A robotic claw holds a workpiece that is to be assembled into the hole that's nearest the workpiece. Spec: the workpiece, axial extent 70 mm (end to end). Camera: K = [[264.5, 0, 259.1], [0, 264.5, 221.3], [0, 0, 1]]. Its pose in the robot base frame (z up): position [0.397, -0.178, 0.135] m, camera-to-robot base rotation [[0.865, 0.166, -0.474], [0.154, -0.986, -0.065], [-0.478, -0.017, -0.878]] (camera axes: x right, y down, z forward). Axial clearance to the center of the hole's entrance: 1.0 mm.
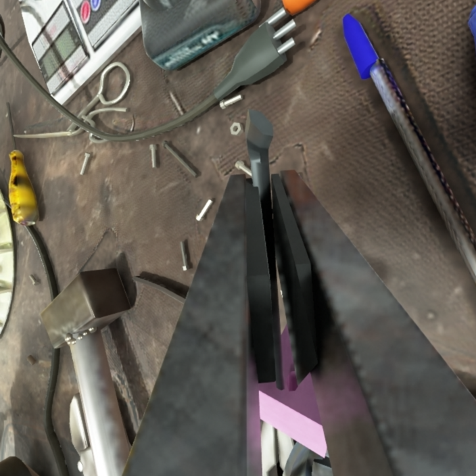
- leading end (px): x=282, y=389
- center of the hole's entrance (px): x=293, y=380
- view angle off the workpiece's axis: 47°
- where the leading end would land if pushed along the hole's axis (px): x=282, y=391
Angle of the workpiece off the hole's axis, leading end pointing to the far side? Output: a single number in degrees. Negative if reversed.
-25
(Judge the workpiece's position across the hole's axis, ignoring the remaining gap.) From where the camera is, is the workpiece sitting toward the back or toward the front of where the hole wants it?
front
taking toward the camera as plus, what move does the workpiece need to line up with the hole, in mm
-2.9 mm
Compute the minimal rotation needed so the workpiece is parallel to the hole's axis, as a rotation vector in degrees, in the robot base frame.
[21, 7, -12]
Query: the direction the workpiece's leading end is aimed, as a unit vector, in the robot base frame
[0.17, -0.96, -0.23]
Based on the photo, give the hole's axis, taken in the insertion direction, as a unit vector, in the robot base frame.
[-0.07, -0.82, -0.57]
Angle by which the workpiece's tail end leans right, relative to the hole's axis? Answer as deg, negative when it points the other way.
-3
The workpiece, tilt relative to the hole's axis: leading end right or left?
right
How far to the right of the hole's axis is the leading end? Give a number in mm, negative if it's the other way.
-3.2
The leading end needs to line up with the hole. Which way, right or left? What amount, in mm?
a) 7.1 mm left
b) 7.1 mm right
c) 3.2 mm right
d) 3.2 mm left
c
